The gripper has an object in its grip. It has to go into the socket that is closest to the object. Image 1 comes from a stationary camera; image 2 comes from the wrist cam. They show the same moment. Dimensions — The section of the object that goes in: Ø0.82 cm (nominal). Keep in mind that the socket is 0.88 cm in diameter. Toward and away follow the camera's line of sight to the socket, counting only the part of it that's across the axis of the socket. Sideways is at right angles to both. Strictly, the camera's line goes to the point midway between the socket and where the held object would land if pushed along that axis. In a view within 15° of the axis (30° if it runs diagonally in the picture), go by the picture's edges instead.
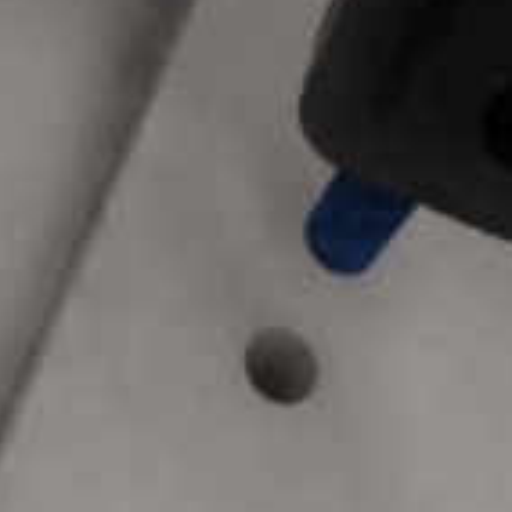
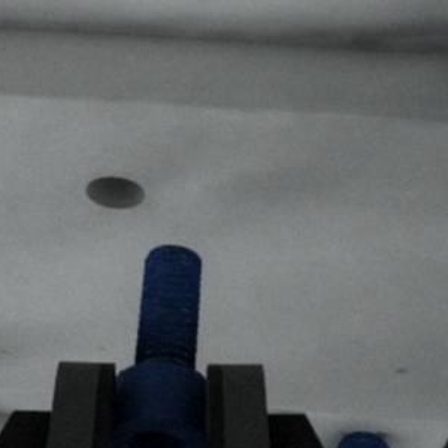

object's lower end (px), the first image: (338, 243)
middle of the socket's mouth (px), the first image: (282, 364)
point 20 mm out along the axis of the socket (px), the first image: (383, 288)
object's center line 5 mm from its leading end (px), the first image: (356, 216)
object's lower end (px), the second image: (173, 259)
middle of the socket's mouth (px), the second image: (115, 193)
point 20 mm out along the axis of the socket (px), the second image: (99, 316)
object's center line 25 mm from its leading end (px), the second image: (159, 418)
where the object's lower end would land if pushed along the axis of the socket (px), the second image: (179, 193)
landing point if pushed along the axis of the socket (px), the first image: (288, 288)
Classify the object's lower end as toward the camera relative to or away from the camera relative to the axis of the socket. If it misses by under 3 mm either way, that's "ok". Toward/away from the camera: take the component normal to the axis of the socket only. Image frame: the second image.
ok
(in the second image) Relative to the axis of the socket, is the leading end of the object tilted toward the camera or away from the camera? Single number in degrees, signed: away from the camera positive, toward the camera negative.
10
